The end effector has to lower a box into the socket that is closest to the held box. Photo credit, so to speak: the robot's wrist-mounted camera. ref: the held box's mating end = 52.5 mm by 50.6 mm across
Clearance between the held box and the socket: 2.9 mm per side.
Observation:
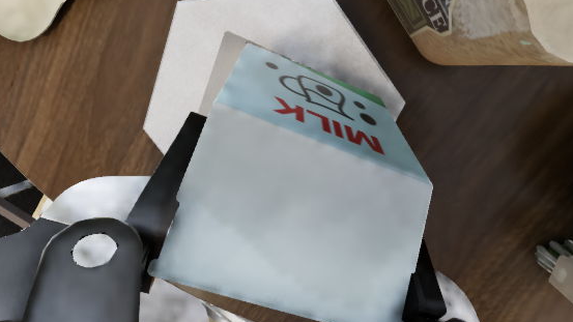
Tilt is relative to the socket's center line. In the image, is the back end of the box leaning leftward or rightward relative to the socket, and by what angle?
Rightward, 9°

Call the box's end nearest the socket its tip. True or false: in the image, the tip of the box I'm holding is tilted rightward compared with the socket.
False

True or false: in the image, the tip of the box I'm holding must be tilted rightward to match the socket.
True

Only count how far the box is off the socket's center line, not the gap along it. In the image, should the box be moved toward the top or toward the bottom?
Top

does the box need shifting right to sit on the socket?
no

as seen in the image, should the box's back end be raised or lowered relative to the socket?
it should be raised.

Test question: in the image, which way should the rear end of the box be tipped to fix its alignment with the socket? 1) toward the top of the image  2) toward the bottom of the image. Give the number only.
1
